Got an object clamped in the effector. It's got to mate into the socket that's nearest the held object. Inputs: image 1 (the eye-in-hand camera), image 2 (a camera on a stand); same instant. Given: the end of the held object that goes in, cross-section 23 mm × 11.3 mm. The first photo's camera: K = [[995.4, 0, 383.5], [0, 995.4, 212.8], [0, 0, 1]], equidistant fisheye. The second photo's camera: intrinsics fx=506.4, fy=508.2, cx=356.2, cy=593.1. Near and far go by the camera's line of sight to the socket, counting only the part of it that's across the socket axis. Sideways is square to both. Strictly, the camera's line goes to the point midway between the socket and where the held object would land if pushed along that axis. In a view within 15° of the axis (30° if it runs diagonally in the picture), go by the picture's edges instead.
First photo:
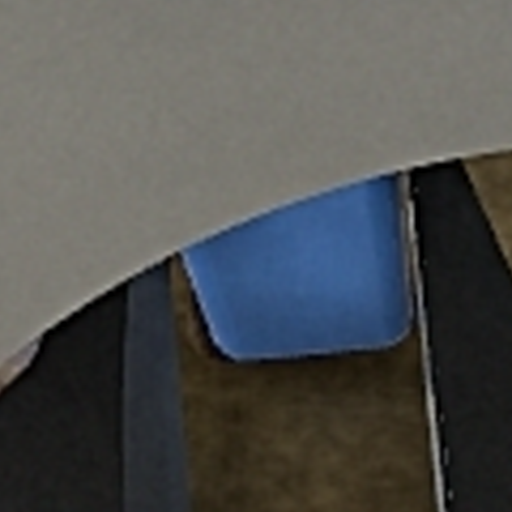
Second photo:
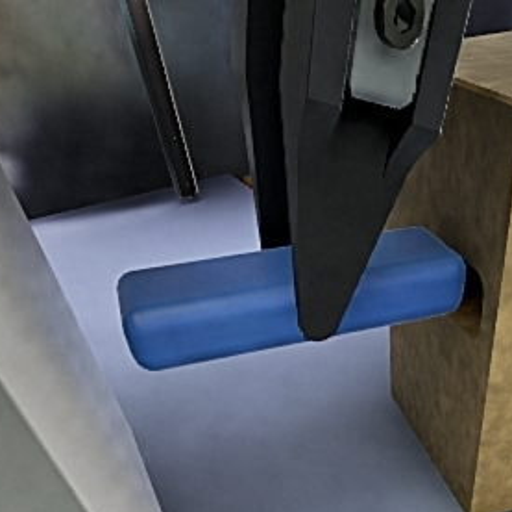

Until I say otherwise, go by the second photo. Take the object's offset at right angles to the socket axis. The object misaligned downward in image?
No
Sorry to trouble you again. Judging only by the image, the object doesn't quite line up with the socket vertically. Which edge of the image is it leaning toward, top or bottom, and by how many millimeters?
Top, 5 mm
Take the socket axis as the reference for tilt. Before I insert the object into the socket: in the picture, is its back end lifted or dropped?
Lifted
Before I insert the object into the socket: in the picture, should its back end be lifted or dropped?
Dropped
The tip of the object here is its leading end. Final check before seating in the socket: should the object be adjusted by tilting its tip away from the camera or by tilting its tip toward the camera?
It should be adjusted by tilting its tip 5° toward the camera.
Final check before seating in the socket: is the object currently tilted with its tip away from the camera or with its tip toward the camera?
It is tilted with its tip 5° away from the camera.
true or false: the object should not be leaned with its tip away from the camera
true
